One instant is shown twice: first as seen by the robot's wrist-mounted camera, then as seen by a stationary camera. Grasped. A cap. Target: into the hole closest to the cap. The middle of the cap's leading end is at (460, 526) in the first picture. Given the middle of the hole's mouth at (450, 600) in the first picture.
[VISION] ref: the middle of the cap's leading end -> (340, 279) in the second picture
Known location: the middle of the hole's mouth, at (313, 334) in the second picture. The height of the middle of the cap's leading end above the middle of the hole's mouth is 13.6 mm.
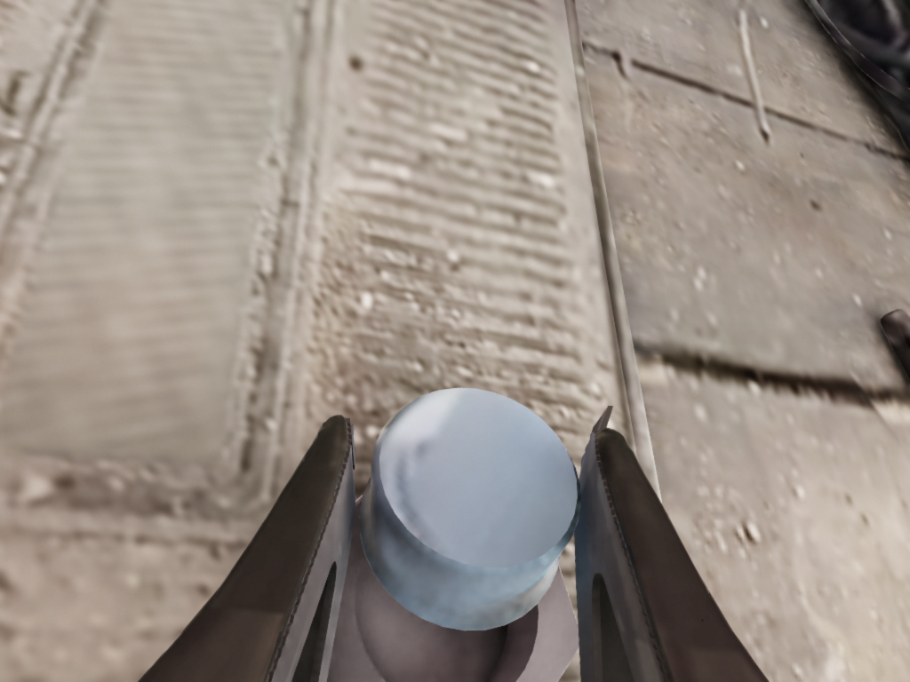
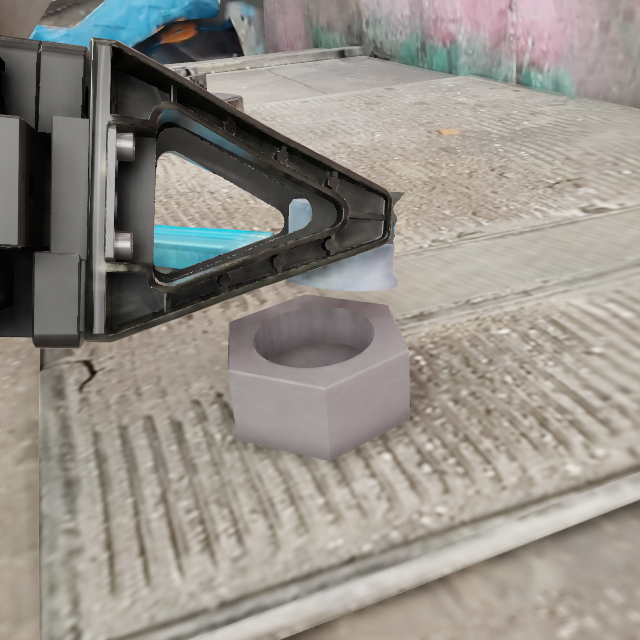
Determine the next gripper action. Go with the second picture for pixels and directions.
Swing the cap's rear end 8° to the left and 14° nearer to the camera, pivoting on its leading end. Shift the cap 8.7 mm to the left and 6.7 mm nearer to the camera. Then guide it straight in.
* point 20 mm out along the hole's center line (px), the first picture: (498, 588)
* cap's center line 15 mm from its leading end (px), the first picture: (479, 485)
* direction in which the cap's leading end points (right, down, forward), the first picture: [-0.19, 0.63, 0.76]
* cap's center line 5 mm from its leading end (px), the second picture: (342, 262)
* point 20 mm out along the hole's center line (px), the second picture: (308, 270)
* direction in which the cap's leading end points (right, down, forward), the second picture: [-0.07, 0.97, 0.23]
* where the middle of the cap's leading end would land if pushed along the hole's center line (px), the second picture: (343, 321)
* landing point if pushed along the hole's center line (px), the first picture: (432, 540)
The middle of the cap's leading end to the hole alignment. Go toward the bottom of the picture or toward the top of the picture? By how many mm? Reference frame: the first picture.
down, 11.0 mm
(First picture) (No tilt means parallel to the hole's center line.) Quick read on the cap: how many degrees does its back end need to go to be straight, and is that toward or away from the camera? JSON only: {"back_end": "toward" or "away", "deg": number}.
{"back_end": "away", "deg": 6}
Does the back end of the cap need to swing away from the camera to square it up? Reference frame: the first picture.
Yes
